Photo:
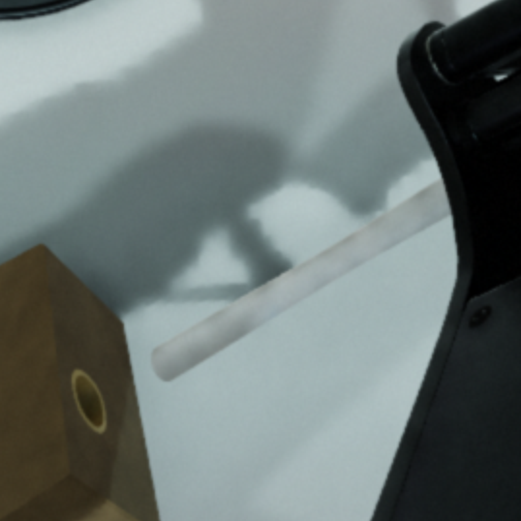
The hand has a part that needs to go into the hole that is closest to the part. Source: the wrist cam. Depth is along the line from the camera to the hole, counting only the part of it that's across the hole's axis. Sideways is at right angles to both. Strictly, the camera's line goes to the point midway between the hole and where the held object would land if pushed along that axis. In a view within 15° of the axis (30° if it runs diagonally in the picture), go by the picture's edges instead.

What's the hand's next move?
Swing the part's rear end 24 degrees away from the viewer, pivoting on its leading end. Move the part 1.7 mm toward the top of the picture. Then guide it straight in.
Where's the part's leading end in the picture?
[164, 363]
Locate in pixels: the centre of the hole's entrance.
[89, 400]
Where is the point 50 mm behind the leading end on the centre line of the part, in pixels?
[360, 246]
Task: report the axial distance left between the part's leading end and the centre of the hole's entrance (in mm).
14.9 mm
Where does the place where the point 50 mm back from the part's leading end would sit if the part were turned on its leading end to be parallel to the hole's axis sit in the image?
[377, 230]
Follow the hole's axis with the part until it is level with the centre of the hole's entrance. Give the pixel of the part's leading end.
[91, 408]
